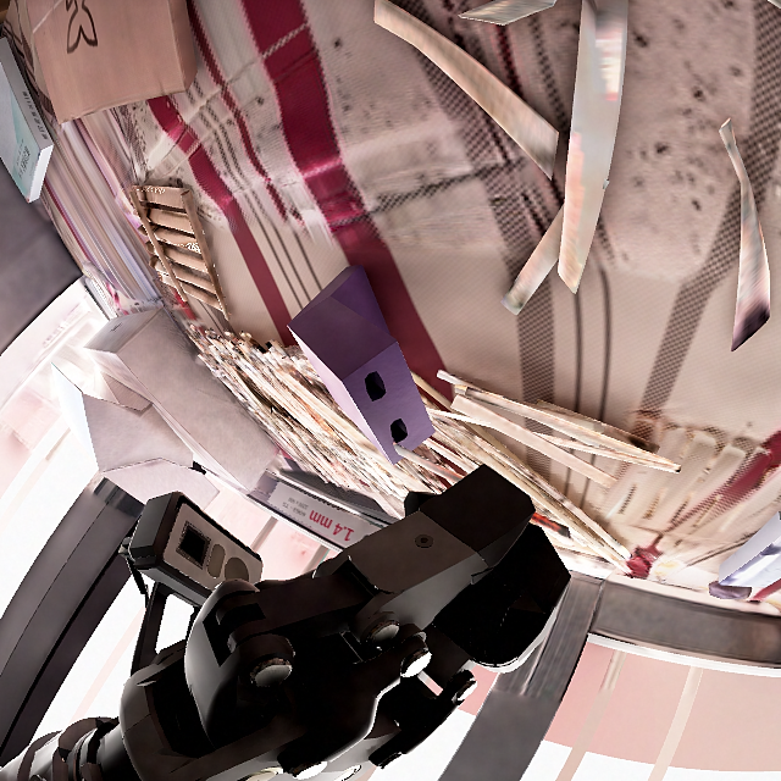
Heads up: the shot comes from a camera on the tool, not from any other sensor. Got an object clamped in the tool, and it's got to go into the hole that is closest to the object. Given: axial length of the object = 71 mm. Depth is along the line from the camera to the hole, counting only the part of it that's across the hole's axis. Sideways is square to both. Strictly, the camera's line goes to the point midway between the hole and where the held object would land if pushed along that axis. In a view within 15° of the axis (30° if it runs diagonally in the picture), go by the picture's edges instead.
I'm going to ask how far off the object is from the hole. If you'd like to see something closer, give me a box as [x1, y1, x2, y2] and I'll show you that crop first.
[350, 390, 490, 530]
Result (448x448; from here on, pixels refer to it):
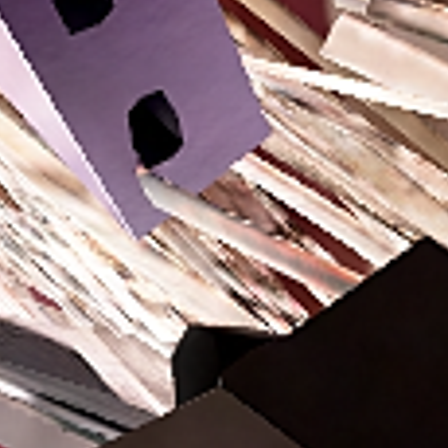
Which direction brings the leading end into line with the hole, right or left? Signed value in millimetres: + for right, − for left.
5.1
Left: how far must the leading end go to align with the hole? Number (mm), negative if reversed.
-5.1
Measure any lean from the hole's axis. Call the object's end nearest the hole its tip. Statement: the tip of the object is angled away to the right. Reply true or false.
false
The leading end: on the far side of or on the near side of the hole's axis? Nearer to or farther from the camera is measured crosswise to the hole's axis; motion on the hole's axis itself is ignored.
far side
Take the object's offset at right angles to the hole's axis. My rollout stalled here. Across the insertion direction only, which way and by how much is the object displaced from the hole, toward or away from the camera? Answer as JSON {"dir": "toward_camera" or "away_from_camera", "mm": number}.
{"dir": "away_from_camera", "mm": 5.3}
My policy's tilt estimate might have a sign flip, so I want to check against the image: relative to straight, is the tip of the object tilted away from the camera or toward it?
The tip is tilted away from the camera.
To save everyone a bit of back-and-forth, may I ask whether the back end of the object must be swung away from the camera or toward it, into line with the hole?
Away
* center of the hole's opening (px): [155, 130]
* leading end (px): [147, 186]
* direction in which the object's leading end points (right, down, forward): [-0.64, -0.23, 0.74]
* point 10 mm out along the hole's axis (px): [204, 178]
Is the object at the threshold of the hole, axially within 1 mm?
yes
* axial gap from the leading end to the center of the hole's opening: 0.8 mm
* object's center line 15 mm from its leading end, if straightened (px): [221, 263]
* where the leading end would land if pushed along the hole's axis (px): [144, 182]
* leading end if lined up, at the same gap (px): [158, 133]
